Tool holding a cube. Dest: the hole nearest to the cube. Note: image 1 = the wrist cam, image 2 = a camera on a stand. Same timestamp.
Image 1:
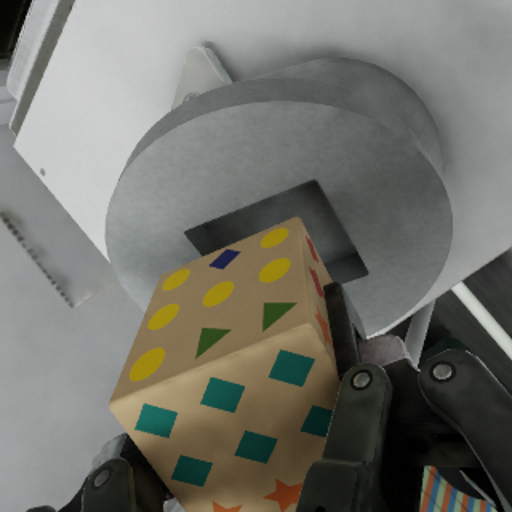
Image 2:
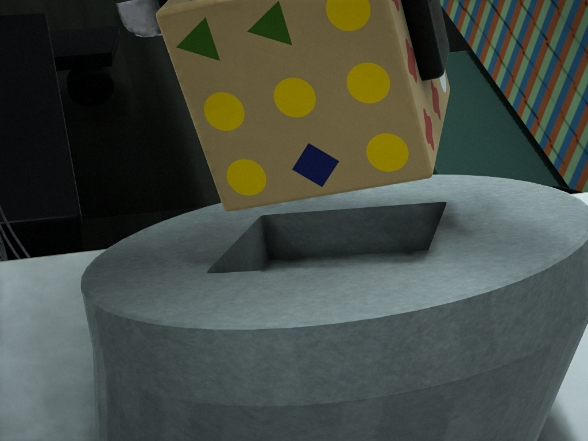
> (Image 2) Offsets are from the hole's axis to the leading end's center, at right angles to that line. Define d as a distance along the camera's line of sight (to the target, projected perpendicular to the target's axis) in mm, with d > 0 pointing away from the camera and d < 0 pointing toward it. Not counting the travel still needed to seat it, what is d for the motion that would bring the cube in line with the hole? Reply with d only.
4.9
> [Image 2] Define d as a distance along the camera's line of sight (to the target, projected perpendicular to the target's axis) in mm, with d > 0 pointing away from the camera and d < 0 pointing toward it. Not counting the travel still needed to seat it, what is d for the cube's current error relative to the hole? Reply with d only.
-4.9
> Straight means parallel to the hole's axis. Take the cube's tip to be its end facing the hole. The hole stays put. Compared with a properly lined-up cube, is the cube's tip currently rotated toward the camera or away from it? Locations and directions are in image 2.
The tip is rotated 12° away from the camera.
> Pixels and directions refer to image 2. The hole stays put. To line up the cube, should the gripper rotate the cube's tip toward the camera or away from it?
Rotate the tip 12° toward the camera.
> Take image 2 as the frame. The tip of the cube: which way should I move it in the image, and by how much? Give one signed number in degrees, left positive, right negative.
9°
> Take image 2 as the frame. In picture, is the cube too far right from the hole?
Yes
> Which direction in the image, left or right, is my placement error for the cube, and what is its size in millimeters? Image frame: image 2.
Right, 5.9 mm
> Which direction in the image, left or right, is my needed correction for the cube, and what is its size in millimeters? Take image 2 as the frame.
Left, 5.9 mm
